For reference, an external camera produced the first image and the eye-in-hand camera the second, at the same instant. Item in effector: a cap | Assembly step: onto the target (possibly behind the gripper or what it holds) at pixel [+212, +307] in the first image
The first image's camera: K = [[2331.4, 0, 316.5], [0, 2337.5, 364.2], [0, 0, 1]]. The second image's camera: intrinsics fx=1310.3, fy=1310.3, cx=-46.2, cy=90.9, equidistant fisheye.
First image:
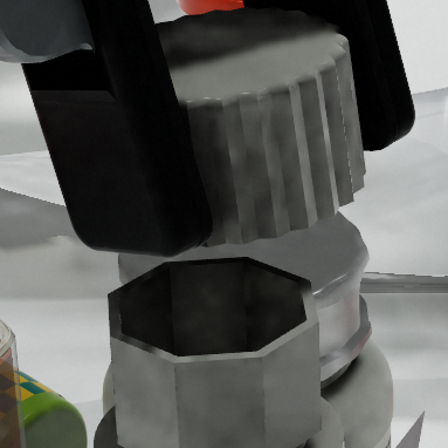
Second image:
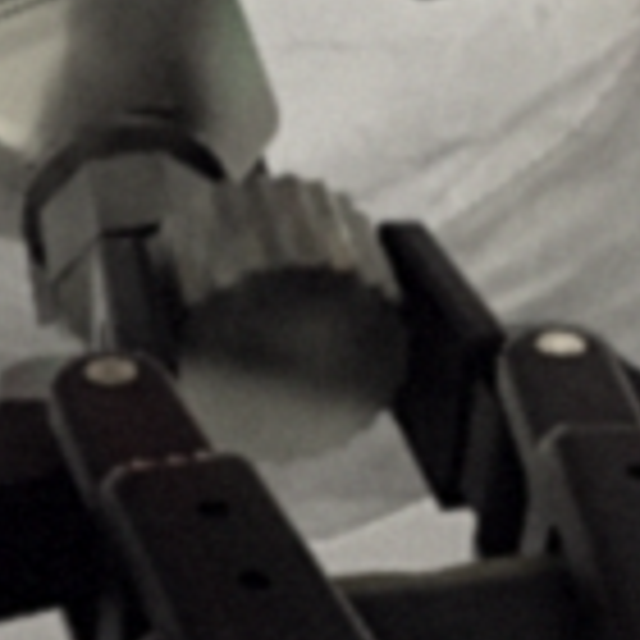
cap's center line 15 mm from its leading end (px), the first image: [222, 80]
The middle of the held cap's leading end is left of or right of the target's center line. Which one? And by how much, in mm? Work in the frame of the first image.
right, 3.9 mm
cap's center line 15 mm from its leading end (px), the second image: [279, 352]
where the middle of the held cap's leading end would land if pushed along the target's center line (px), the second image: [245, 239]
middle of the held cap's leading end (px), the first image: [238, 190]
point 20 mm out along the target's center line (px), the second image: [168, 402]
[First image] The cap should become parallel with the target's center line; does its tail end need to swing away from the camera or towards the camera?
towards
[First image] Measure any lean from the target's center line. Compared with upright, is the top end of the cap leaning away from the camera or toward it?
away
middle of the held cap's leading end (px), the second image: [258, 279]
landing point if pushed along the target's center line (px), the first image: [240, 247]
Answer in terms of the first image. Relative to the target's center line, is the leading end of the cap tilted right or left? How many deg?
right, 6 degrees
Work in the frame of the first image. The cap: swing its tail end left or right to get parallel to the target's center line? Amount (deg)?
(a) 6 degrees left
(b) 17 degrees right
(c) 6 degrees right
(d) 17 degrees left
c
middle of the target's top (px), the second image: [146, 297]
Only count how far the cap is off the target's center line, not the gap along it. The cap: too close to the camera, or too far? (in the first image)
Too far
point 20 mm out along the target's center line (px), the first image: [205, 162]
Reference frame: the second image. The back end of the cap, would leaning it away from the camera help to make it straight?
Yes
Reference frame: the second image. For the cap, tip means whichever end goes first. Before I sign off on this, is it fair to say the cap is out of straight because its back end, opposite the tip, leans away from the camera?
No
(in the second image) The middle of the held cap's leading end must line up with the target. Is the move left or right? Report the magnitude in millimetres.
left, 15.0 mm
